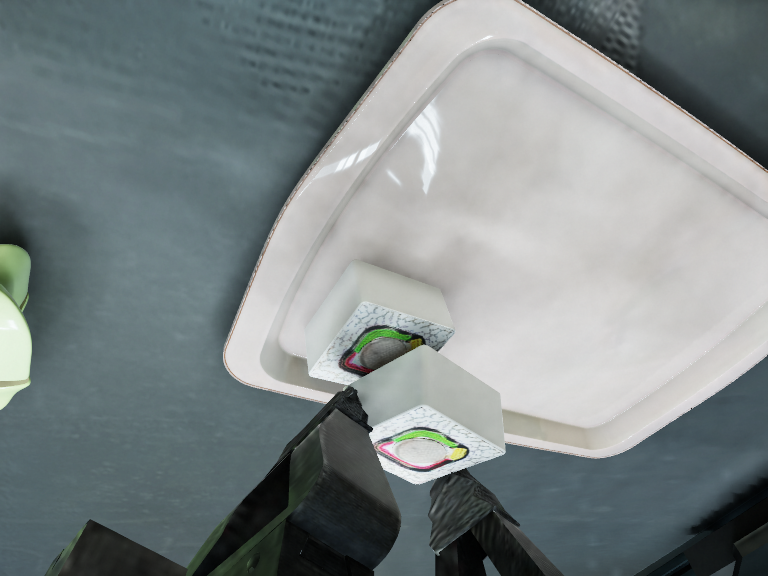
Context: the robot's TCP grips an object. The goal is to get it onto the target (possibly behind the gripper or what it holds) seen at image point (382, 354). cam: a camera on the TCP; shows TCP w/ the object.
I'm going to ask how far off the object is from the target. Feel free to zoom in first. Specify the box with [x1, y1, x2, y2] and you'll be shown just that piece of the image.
[260, 160, 600, 500]
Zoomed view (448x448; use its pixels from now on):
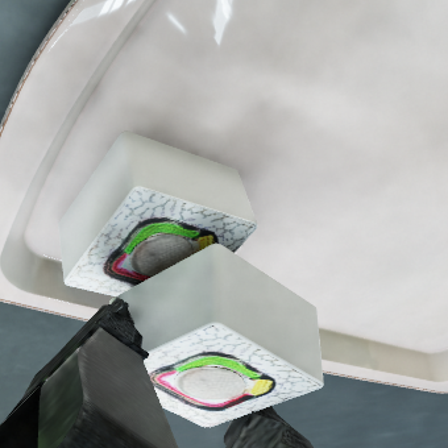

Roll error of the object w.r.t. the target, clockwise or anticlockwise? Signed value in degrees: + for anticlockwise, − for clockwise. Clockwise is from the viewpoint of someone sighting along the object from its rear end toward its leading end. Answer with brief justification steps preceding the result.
Across its leading end, its midline runs from [159, 327] to [271, 274]
Matched to the target, that would run from [171, 333] to [258, 267]
So it's rolled about 12° clockwise
=> -12

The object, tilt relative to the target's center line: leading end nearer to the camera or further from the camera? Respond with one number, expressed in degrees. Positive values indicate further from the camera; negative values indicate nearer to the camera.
-2

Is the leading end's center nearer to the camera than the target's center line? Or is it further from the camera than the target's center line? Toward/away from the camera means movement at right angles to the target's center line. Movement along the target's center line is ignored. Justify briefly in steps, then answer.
Leading end at [212, 302], target at [161, 256]
Gap along the axis ≈ 11.0 mm
Pushed straight on, it lands at [202, 268]
Its miss has a component of 21.7 px further from the camera
Scale that way ≈ 2.49 px/mm
Offset = 21.7 / 2.49 = 8.7 mm
=> Further

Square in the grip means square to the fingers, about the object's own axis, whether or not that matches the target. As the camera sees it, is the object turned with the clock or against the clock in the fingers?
with

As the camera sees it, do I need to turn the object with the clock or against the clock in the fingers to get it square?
against

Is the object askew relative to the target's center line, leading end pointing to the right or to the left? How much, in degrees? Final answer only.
14° right

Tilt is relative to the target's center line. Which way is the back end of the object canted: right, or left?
It's canted left.
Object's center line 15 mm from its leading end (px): [211, 358]
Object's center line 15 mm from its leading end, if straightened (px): [226, 354]
